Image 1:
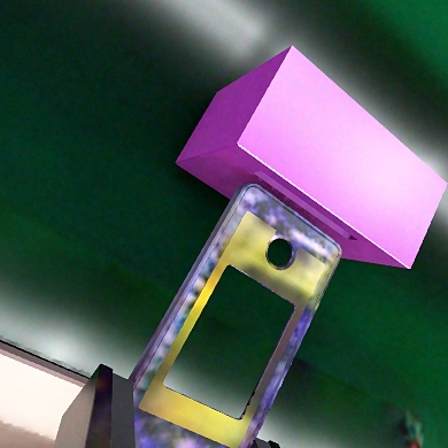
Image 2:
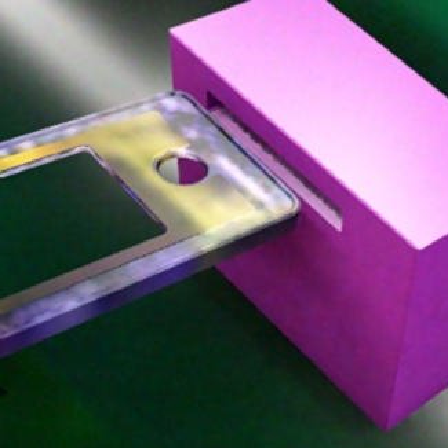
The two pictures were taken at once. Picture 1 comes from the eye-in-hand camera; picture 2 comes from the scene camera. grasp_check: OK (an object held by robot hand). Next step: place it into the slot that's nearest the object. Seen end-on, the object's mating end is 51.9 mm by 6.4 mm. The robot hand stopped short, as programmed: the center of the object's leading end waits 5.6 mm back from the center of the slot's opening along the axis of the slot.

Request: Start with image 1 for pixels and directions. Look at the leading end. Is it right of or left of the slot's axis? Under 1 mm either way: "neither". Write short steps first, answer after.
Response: Leading end at (296, 214), slot at (307, 207)
Gap along the axis ≈ 5.6 mm
Pushed straight in, it lands at (302, 202)
Its miss has a component of 6.9 px left
Scale that way ≈ 2.51 px/mm
Offset = 6.9 / 2.51 = 2.7 mm
Final answer: left
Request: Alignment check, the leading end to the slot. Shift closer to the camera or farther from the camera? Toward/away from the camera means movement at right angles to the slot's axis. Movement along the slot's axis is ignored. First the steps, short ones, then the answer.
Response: Image 1: leading end at (296, 214), slot at (307, 207)
Image 2: leading end at (243, 153), slot at (272, 159)
Let g be the gap along the axis, d the offset away from image 1's camera, and s the offset to the right in image 1
s ≈ -2.7 mm
In image 1 it looks 4.4 mm out along the axis: 0.96 g + 0.28 d = 4.4
In image 2 it looks -4.2 mm across the axis (down is positive): 0.93 d + 0.36 s = -4.2
Solving: g = 5.6 mm, d = -3.5 mm
Final answer: farther
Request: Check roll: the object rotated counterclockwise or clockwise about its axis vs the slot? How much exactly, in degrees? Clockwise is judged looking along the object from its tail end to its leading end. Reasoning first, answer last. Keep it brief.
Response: Across its leading end, its midline runs from (249, 179) to (339, 246)
Matched to the slot, that would run from (249, 179) to (339, 246)
So it's rolled about 0°
Final answer: 0°
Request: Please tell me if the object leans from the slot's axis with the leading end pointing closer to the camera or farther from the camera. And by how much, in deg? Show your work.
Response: If it were straight, the object would be seen about 75° from end-on
It's seen about 72° from end-on
Its tail end leans 75 - 72 = 3° closer to the camera, so its leading end points farther from the camera
Final answer: farther, 3°
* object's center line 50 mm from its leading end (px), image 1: (236, 331)
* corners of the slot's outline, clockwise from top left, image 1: (252, 172), (261, 171), (358, 240), (347, 239)
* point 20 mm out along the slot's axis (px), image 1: (285, 251)
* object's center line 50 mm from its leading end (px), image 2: (48, 226)
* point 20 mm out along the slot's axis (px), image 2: (204, 191)
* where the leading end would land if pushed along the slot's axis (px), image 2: (262, 145)
